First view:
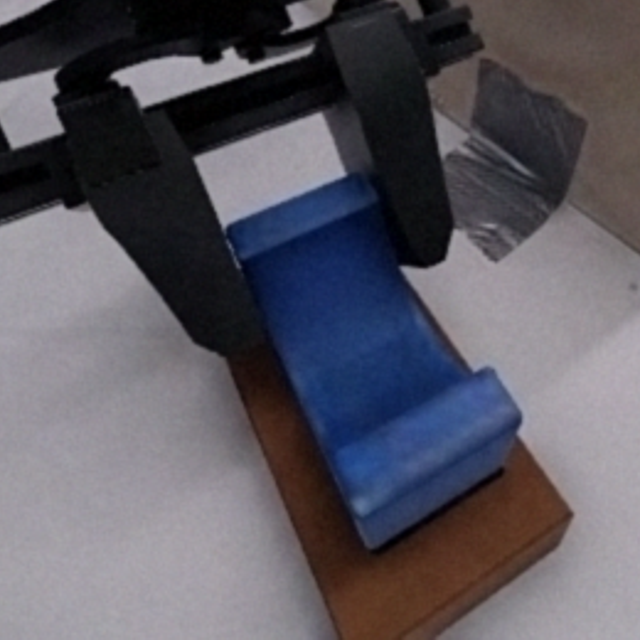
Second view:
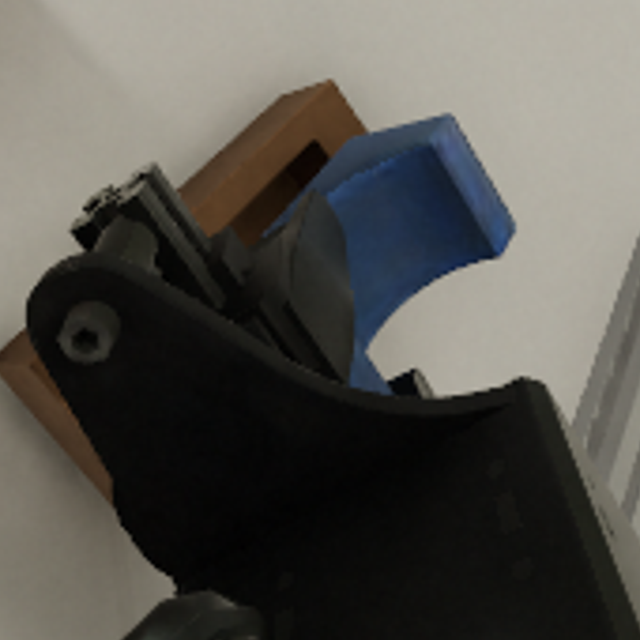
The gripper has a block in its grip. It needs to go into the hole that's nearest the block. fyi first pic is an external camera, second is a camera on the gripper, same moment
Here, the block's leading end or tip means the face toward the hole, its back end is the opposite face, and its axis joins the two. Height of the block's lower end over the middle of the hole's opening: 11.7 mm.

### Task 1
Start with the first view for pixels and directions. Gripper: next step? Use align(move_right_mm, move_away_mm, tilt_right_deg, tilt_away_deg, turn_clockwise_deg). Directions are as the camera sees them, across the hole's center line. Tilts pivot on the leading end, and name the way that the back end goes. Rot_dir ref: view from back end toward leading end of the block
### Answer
align(0.7, 2.3, 1, 7, -1)
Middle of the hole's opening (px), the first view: (373,390)
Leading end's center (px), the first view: (368,373)
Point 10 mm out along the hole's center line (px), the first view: (371,367)
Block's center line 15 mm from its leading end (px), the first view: (363,344)
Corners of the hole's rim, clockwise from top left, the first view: (261,321), (372,271), (507,472), (374,558)
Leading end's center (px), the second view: (309,282)
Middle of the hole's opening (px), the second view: (266,285)
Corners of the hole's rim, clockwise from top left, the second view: (110,339), (315,137), (389,243), (209,460)
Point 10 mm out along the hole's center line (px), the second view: (294,283)
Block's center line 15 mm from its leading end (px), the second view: (362,276)
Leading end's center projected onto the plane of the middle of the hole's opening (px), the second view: (276,284)
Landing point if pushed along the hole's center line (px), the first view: (371,400)
